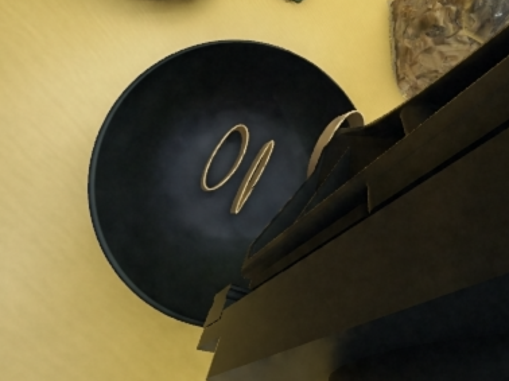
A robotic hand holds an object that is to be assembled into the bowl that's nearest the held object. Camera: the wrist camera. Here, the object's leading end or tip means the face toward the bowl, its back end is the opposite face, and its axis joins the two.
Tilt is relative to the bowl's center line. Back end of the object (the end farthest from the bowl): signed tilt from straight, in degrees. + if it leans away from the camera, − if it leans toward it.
-6°
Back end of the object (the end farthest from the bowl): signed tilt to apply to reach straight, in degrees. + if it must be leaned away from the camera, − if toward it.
6°
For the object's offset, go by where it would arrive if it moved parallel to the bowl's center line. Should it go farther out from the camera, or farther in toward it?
Farther in toward the camera, 19.5 mm.
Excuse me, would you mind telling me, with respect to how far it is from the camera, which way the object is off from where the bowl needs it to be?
Too far from the camera
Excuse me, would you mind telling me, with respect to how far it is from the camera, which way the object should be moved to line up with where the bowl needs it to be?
Nearer the camera
